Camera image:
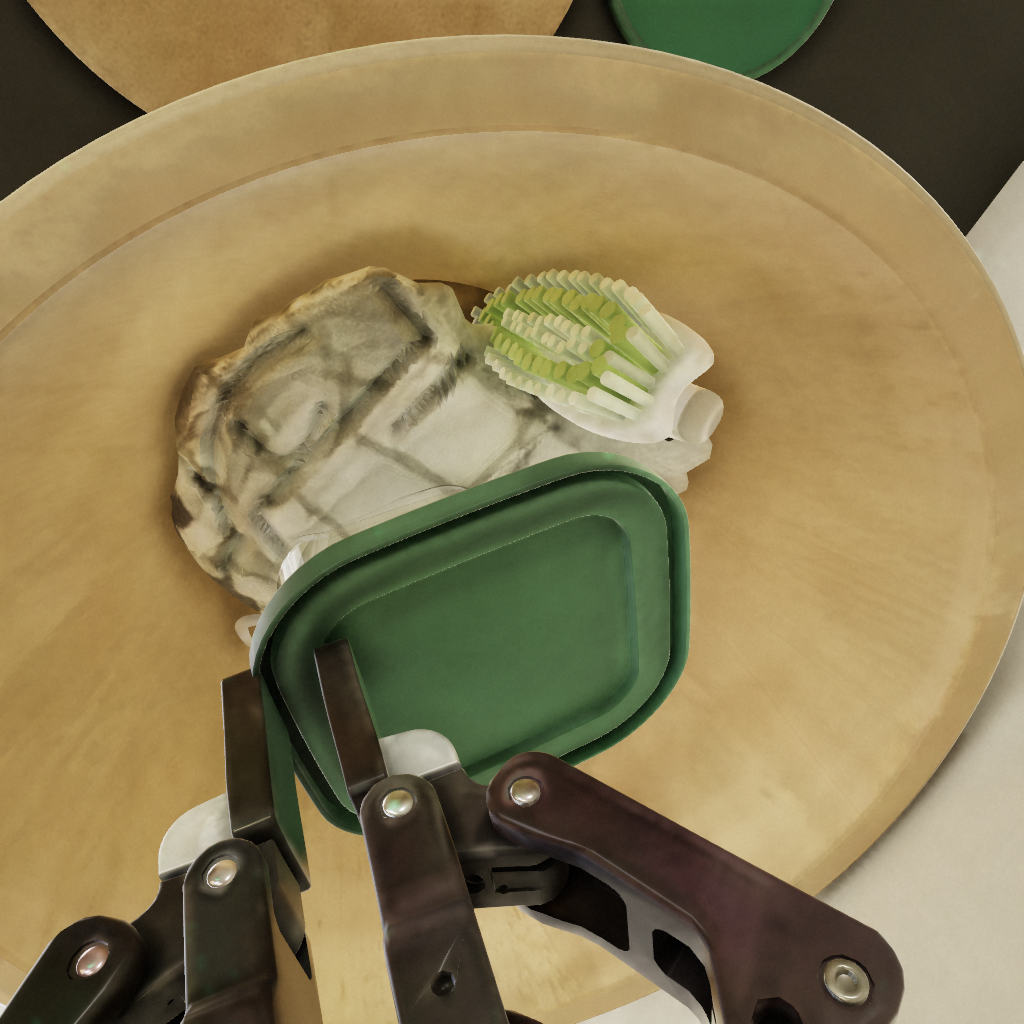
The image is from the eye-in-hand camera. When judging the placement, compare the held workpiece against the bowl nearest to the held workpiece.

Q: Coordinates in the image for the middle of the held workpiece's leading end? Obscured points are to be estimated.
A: (490, 653)
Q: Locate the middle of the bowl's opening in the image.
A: (509, 713)
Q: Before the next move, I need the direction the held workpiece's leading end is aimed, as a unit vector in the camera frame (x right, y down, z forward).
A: [-0.39, -0.57, 0.72]
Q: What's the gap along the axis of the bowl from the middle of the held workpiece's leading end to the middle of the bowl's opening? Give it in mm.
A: 13.3 mm
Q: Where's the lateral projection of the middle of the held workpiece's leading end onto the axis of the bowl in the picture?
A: (521, 751)
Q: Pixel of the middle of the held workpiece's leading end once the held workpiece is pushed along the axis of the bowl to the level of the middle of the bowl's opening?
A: (479, 617)
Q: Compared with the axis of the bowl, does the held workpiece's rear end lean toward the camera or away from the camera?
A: Away
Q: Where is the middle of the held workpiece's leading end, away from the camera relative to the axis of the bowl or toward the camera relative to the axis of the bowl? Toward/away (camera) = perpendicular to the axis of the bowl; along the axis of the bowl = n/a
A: Toward
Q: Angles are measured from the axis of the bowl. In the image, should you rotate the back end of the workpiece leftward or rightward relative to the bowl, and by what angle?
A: Leftward, 8°
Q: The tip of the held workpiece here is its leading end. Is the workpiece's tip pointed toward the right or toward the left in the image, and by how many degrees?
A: Toward the left, 8°
